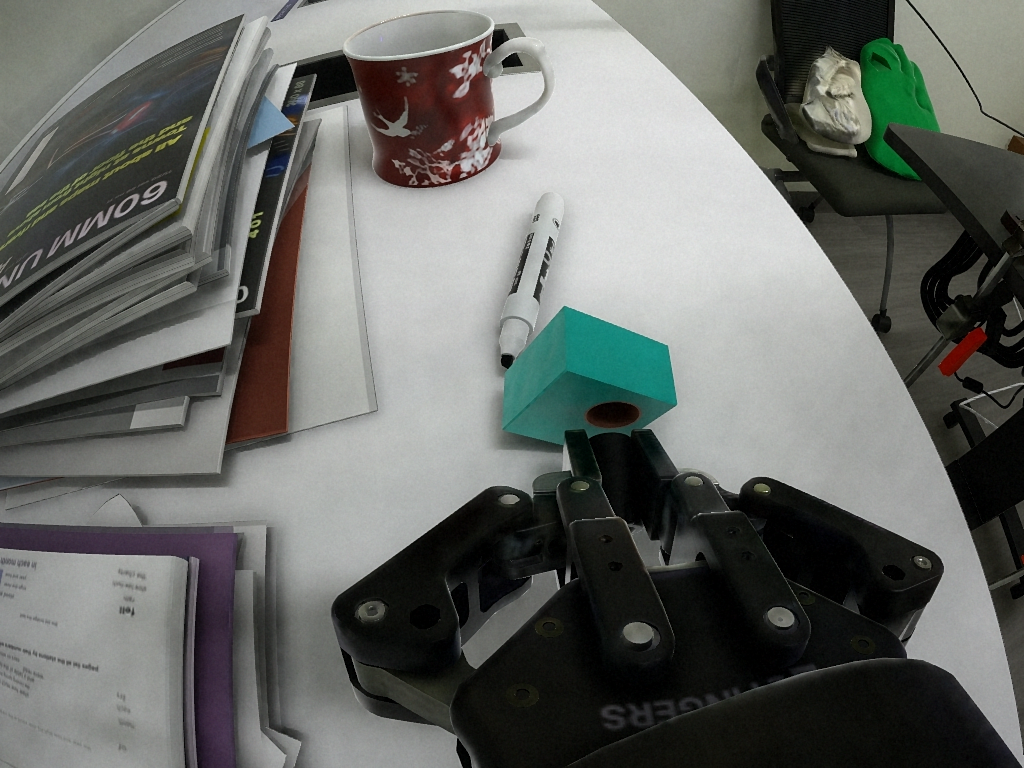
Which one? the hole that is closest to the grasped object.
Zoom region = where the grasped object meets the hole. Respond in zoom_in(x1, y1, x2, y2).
zoom_in(510, 370, 670, 530)
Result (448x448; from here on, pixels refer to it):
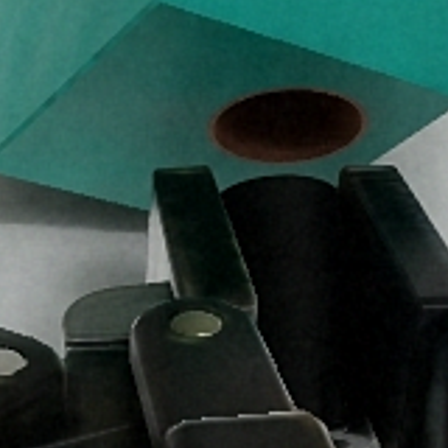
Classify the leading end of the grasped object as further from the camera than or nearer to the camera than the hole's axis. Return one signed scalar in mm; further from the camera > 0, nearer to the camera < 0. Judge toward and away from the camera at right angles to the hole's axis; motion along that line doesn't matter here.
4
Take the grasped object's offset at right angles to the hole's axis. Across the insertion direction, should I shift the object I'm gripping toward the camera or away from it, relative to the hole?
I should shift it toward the camera.
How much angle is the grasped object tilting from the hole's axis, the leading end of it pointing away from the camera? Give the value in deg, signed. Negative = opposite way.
-2
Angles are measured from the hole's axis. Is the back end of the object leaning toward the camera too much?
No
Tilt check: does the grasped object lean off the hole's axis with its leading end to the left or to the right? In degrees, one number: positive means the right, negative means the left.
-2
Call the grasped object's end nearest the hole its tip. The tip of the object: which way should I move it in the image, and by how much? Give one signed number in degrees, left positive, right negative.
-2°
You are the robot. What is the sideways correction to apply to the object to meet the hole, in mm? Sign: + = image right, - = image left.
+2 mm
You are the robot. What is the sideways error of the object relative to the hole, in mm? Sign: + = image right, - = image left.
-2 mm
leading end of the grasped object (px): (274, 200)
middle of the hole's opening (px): (288, 127)
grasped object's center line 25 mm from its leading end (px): (292, 393)
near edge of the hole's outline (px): (285, 89)
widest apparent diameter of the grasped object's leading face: 132 px
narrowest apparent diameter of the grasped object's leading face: 52 px
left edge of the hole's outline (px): (213, 133)
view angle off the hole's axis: 62°
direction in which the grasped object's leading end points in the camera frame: [-0.01, -0.86, 0.51]
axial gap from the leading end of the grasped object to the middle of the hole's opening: 8 mm
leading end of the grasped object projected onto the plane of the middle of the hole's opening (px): (271, 145)
